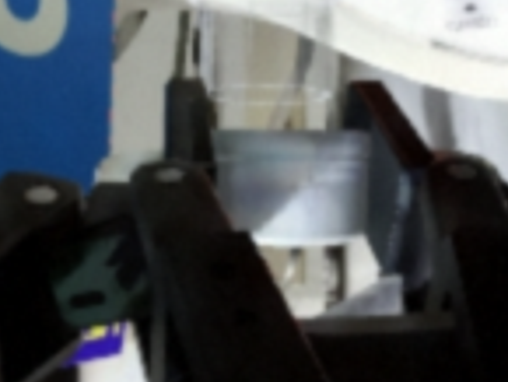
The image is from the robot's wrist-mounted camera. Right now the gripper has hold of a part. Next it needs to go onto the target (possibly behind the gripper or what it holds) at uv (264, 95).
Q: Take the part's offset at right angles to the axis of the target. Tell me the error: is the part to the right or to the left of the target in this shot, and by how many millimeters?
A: To the right, 4.0 millimeters
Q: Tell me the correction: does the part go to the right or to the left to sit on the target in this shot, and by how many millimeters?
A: To the left, 4.0 millimeters
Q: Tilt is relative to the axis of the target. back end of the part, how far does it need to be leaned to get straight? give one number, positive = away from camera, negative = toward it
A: -4°
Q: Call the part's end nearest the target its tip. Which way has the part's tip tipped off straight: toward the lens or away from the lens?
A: Toward the lens, by 4°.
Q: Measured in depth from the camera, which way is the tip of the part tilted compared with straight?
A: Toward the camera
